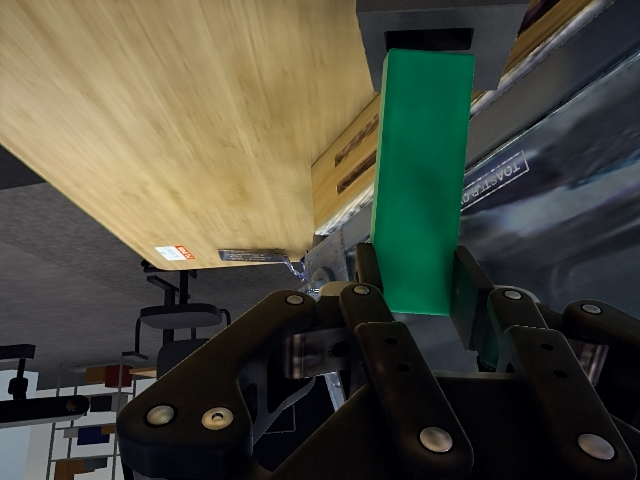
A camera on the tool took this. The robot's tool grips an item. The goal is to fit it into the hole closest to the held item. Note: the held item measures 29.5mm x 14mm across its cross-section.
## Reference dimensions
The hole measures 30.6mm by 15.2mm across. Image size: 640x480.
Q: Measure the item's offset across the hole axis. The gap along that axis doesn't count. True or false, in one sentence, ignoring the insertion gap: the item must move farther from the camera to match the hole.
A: True, it must move farther from the camera.
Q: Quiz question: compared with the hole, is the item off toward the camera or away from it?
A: Toward it
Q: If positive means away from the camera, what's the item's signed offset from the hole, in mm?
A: -4 mm
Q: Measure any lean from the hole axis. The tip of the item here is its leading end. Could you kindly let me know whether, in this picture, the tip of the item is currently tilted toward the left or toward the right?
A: The tip is tilted toward the right.
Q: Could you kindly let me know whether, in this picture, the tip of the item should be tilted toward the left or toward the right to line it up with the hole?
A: The tip should be tilted toward the left.
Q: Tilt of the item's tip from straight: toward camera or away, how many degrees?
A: Toward, 10°
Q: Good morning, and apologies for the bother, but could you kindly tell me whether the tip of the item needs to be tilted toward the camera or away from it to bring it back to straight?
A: Away
